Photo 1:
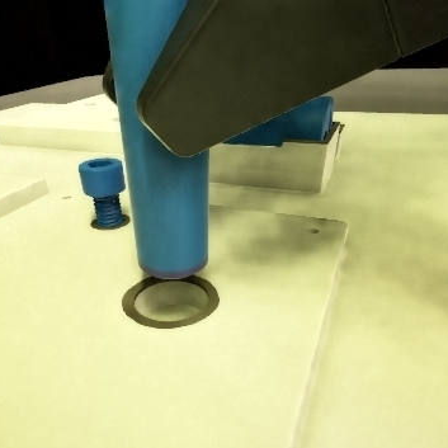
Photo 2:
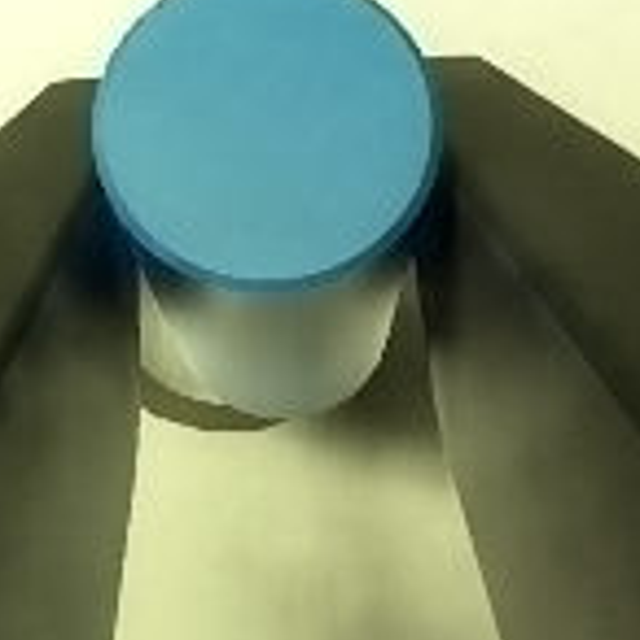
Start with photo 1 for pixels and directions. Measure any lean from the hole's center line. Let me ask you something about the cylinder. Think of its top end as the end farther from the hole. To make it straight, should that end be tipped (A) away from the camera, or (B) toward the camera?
A
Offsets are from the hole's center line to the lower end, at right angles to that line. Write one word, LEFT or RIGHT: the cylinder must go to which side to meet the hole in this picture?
LEFT
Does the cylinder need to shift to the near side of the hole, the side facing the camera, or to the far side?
near
